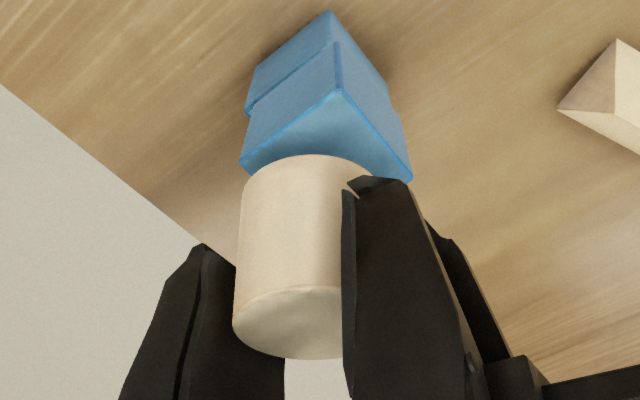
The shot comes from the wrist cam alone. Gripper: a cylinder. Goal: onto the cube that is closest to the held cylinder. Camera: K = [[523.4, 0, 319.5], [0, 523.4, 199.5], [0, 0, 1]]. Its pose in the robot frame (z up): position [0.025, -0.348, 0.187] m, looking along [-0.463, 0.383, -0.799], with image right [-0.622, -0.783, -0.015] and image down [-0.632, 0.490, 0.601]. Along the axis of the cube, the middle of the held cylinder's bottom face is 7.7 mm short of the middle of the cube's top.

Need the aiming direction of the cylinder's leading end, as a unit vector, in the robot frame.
[0.22, -0.12, -0.97]

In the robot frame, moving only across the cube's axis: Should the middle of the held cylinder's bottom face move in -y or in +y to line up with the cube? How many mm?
-y, 4 mm

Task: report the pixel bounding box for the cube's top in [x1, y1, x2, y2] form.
[234, 86, 417, 240]

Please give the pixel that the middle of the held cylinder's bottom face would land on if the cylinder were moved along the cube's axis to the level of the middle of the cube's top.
(313, 180)

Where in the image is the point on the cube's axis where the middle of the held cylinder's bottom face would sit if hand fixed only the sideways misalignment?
(326, 191)

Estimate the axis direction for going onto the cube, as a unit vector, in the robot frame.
[0.00, 0.00, -1.00]

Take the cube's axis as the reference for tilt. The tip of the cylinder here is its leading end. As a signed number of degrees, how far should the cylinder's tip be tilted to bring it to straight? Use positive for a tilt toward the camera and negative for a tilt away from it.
-14.2°

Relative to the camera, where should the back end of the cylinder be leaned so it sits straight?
Toward the camera

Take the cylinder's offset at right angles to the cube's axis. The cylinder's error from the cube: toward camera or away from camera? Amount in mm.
Away from camera, 2 mm.

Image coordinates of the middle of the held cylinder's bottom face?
(312, 200)

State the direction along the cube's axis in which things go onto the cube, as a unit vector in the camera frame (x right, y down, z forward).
[0.02, -0.60, 0.80]

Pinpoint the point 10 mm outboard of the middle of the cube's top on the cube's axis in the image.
(326, 198)

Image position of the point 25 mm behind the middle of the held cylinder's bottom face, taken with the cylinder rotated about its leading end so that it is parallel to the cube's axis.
(308, 288)

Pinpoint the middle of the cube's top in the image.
(326, 171)

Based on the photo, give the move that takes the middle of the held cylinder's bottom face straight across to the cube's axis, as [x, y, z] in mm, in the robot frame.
[0.0, -3.8, 0.0]
